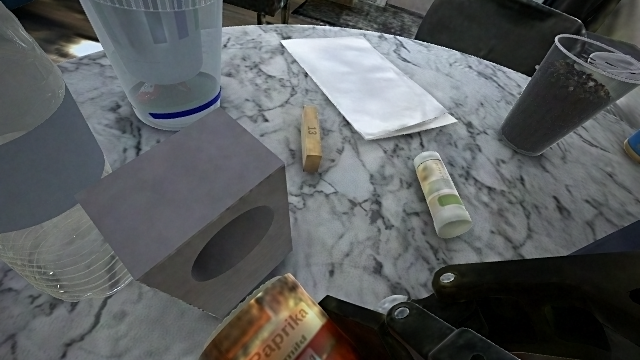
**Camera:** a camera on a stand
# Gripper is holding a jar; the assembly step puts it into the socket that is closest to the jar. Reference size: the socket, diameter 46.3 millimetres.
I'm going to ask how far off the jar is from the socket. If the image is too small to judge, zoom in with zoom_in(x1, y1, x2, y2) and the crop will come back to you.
zoom_in(60, 70, 350, 360)
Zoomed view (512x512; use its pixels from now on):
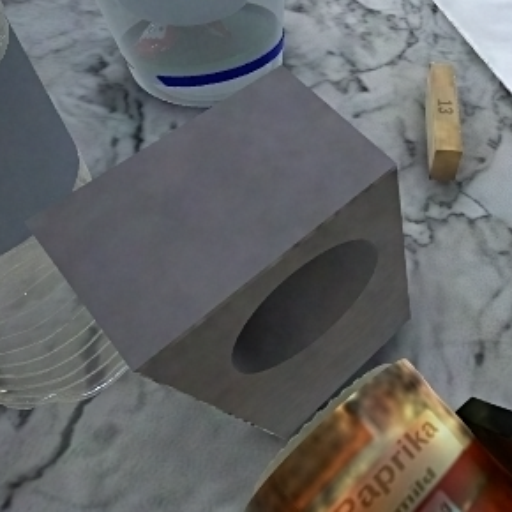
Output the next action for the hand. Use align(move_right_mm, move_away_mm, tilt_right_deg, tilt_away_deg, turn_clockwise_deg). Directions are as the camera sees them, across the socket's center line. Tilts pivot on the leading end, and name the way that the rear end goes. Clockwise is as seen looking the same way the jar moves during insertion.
align(15.4, 5.7, 1, -3, 0)
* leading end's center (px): [325, 422]
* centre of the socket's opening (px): [312, 306]
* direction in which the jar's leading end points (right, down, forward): [-0.71, -0.65, 0.28]
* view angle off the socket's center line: 68°
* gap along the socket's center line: 25.8 mm
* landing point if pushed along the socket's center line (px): [257, 342]
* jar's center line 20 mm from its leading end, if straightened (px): [384, 491]
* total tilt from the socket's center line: 3°
